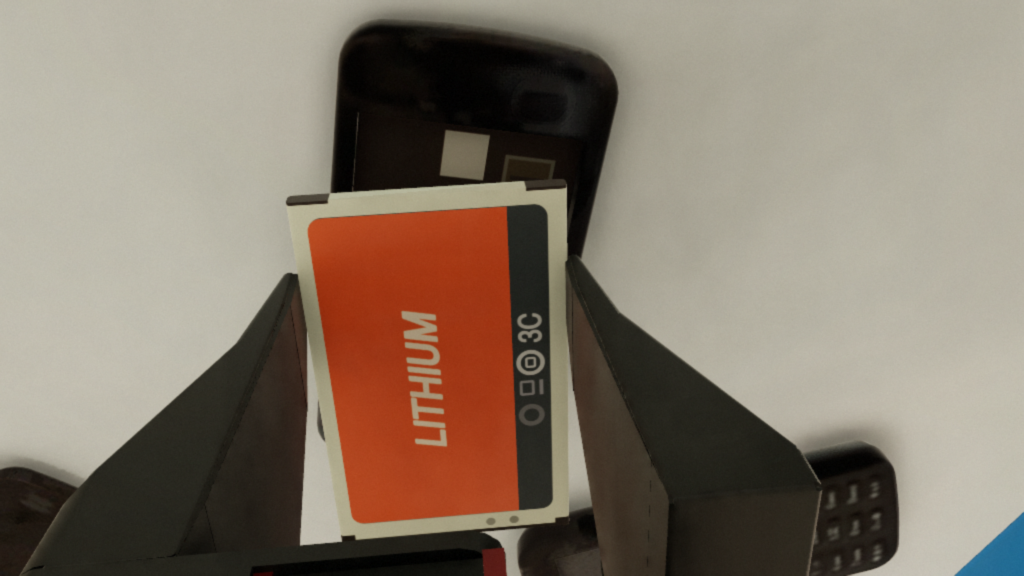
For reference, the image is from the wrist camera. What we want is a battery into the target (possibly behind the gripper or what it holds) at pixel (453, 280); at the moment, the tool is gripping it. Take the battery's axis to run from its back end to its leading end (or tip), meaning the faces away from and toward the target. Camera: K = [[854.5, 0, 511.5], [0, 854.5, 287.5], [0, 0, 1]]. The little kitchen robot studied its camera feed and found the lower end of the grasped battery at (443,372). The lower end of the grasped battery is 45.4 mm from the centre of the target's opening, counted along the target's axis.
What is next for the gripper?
Swing the battery's back end 5° away from the camera, pivoting on its leading end. Twist it 11° clockwise, as seen from its back end. Move the battery 3.0 mm right and 3.3 mm away from the camera. Then push it straight in.
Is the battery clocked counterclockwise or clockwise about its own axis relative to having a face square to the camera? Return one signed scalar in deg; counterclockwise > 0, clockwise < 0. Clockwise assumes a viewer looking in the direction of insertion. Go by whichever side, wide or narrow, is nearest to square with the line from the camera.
3
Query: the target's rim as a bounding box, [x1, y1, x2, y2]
[335, 110, 589, 415]
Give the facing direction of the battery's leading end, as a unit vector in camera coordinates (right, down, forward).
[-0.09, -0.45, 0.89]
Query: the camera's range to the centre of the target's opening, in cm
23.1 cm
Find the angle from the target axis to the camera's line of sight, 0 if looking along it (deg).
31°
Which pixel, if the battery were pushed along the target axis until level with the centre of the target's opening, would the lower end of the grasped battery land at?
(441,270)
